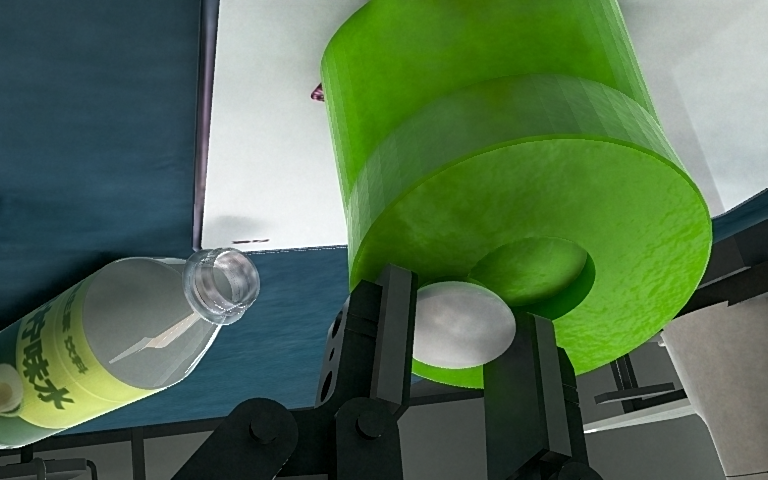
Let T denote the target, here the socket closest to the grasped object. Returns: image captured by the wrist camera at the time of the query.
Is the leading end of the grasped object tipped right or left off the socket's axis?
right
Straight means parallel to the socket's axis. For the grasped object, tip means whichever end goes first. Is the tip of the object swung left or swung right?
It's swung right.
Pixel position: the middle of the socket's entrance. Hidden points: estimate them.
(529, 284)
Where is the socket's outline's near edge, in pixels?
(520, 239)
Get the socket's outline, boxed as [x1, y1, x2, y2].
[464, 236, 595, 327]
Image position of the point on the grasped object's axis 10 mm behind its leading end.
(453, 335)
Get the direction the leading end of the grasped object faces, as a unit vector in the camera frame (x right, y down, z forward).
[0.07, -0.68, 0.73]
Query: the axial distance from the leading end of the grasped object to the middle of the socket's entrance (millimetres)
1.9
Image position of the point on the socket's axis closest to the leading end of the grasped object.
(531, 290)
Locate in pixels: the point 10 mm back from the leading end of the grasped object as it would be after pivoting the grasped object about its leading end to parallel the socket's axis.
(459, 335)
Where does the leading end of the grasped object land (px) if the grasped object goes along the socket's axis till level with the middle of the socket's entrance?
(452, 297)
